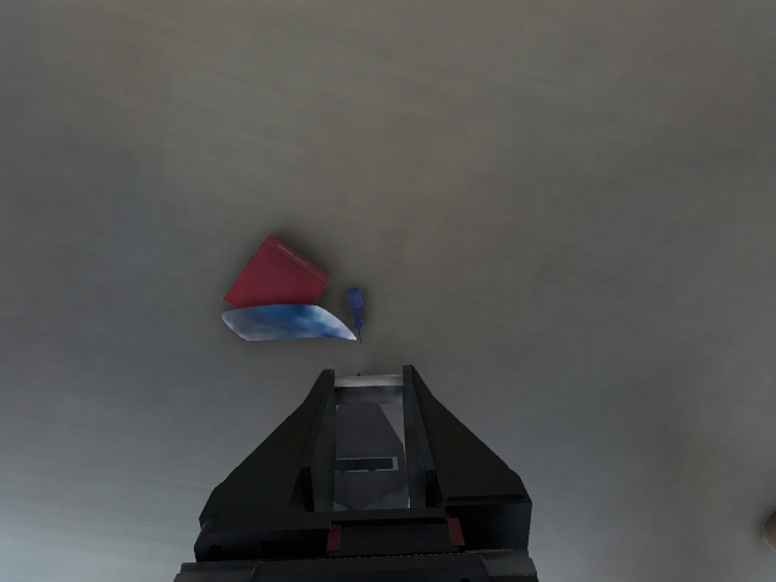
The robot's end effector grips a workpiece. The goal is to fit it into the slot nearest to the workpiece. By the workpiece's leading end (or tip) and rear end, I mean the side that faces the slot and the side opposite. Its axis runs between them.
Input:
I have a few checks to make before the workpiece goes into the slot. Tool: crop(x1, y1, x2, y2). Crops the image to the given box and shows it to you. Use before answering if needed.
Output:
crop(300, 350, 460, 510)
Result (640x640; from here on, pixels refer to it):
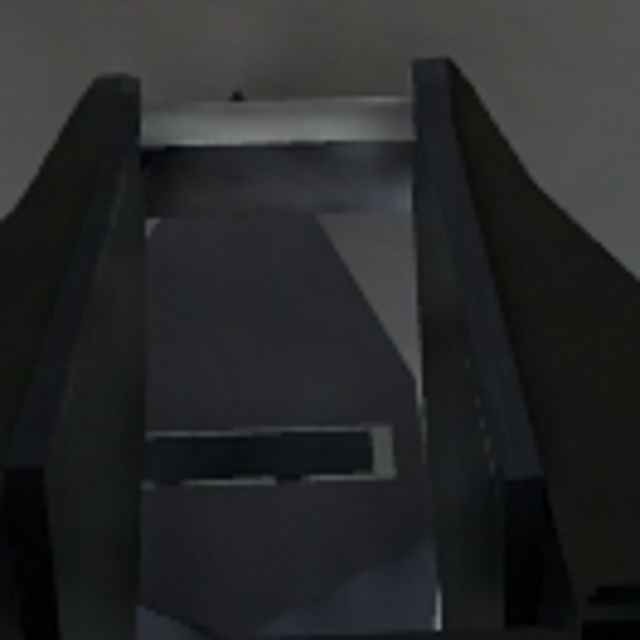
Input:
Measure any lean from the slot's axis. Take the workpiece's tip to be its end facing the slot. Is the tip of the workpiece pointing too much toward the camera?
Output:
No
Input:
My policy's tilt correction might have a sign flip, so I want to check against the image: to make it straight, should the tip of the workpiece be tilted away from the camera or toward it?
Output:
The tip should be tilted toward the camera.
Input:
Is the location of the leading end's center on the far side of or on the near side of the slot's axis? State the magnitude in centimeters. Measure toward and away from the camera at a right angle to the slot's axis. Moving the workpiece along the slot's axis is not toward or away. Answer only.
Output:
Far side, 0.46 cm
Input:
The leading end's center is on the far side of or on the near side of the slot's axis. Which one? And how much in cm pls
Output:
Far side, 0.46 cm
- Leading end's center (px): (285, 192)
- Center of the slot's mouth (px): (236, 456)
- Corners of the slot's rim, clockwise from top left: (100, 439), (371, 428), (375, 474), (95, 486)
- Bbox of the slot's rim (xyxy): [95, 428, 375, 486]
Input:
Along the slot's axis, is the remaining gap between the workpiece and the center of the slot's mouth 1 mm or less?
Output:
No
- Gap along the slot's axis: 3.20 cm
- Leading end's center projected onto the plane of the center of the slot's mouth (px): (286, 425)
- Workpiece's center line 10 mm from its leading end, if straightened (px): (284, 114)
